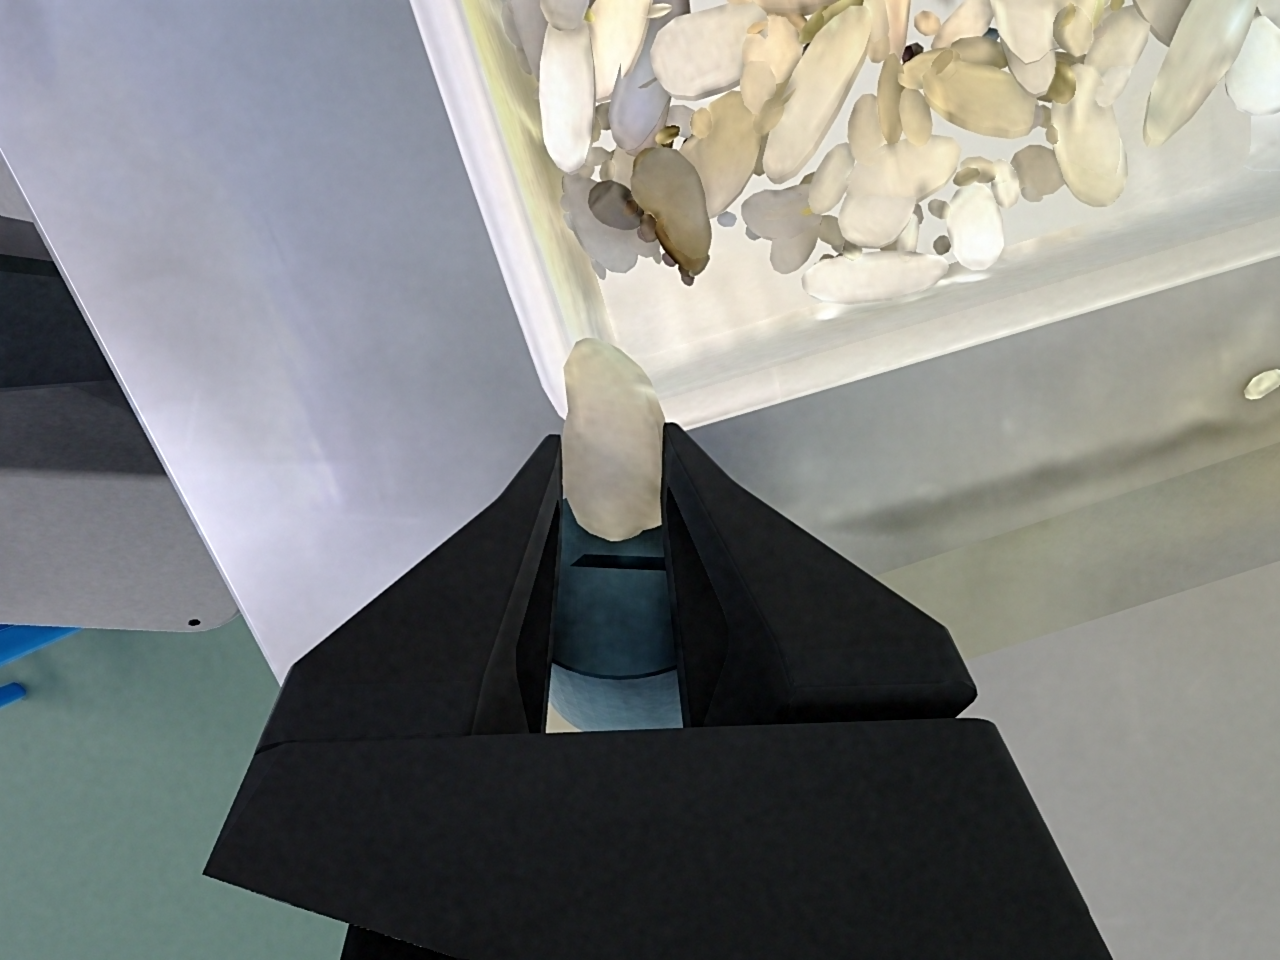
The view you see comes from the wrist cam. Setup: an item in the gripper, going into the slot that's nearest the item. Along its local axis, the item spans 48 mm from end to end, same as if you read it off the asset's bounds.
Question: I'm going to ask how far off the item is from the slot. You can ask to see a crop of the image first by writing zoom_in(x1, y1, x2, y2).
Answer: zoom_in(400, 260, 780, 640)
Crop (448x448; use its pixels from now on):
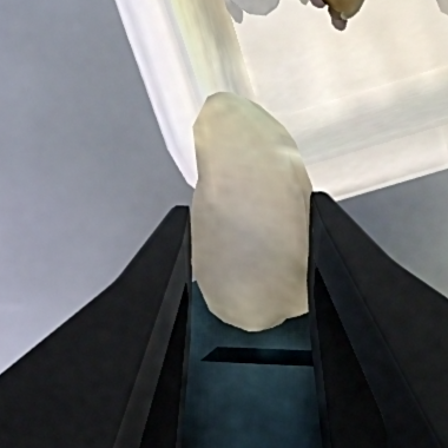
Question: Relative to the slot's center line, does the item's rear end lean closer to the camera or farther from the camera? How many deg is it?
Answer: Farther, 22 deg
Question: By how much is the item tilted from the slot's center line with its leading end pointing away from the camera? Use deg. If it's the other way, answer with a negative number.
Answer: -22
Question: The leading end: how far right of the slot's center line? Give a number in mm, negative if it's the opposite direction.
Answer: 0
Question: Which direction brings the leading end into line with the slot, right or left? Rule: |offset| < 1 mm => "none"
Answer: none
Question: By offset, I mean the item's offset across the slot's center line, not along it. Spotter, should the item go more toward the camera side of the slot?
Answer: Yes
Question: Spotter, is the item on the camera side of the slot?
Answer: No
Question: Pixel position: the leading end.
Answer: (262, 330)
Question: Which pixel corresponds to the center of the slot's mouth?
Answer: (267, 356)
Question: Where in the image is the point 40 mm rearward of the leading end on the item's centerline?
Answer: (240, 136)
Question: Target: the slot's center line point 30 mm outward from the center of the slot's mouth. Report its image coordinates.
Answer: (252, 247)
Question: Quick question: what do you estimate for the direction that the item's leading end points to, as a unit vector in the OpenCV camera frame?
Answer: [0.09, 0.93, 0.36]
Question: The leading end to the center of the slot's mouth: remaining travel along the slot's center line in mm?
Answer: 2 mm
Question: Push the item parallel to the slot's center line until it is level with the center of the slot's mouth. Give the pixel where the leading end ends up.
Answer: (263, 337)
